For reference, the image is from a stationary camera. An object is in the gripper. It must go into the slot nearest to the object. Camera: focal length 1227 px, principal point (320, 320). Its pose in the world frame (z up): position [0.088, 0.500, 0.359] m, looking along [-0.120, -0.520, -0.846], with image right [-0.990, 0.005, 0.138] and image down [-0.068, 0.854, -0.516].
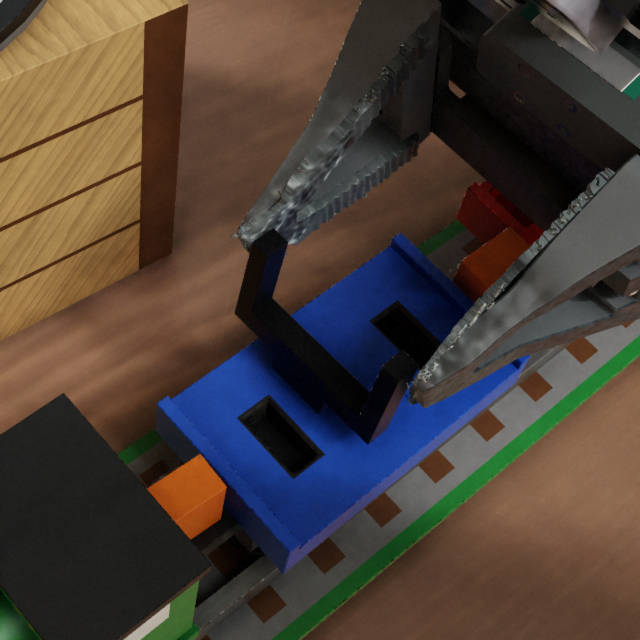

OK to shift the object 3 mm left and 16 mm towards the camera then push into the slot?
Not yet. Swing the object's back end 3 degrees left and 3 degrees towards the camera, pivoting on its leading end. Roll it 2 degrees clockwise, as seen from its back end. Then make that move, and guide it straight in.

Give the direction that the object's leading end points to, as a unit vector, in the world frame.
[0.06, 0.04, -1.00]

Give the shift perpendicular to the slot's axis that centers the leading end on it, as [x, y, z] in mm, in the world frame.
[6.0, 15.1, 0.0]

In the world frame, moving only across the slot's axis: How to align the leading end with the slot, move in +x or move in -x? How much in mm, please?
+x, 6 mm

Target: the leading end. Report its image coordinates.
(303, 386)

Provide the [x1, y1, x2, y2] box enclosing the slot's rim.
[242, 399, 319, 474]

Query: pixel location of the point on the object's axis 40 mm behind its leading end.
(331, 308)

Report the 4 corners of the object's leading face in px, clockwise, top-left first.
(270, 370), (288, 357), (335, 402), (317, 417)

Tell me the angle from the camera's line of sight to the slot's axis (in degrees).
27 degrees

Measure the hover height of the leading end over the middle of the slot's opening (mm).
2 mm

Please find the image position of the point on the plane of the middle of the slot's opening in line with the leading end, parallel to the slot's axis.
(302, 389)

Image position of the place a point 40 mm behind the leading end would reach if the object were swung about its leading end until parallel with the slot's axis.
(322, 313)
